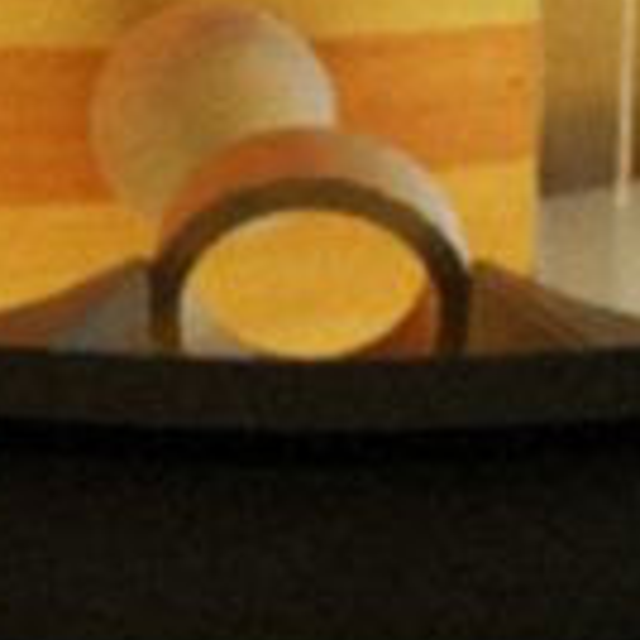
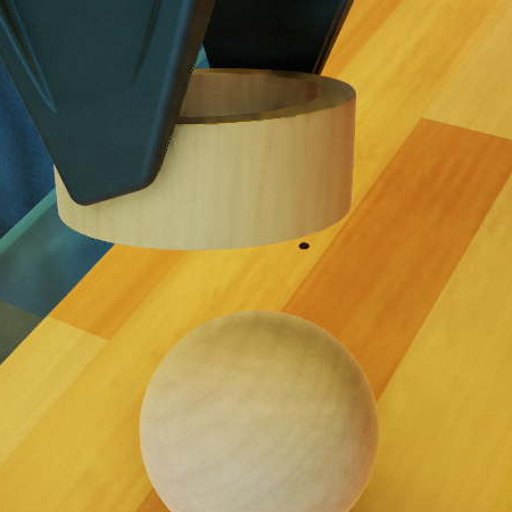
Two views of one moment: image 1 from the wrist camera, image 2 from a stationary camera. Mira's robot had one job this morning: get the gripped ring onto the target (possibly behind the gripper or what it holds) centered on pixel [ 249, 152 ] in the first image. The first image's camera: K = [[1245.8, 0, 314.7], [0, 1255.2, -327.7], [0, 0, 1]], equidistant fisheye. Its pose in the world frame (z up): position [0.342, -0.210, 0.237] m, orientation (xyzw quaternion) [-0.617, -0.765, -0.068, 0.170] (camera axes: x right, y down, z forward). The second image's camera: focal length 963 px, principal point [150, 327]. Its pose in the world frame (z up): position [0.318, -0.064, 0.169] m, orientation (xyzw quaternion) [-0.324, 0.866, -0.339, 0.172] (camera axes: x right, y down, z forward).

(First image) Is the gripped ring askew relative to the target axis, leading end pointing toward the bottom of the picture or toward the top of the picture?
up
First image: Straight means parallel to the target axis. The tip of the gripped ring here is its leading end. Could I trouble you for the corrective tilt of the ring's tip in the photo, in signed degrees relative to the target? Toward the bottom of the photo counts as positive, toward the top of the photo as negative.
+9.6°
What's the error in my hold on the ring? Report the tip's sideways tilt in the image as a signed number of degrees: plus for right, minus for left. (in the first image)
19.4°
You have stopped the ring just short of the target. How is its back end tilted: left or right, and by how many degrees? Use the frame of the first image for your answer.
Left, 19.4°
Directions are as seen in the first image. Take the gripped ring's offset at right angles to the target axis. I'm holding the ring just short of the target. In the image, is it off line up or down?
down
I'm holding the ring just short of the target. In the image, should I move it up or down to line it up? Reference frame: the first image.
up
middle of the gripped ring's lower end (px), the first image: [308, 261]
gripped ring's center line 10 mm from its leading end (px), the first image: [309, 299]
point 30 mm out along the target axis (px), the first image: [317, 209]
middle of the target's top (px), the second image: [258, 348]
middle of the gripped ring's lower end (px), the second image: [203, 202]
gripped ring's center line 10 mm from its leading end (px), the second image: [202, 132]
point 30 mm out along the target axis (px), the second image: [259, 196]
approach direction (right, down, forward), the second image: [0.08, 0.70, 0.71]
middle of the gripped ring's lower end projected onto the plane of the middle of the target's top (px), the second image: [209, 330]
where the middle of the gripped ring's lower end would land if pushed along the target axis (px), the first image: [251, 206]
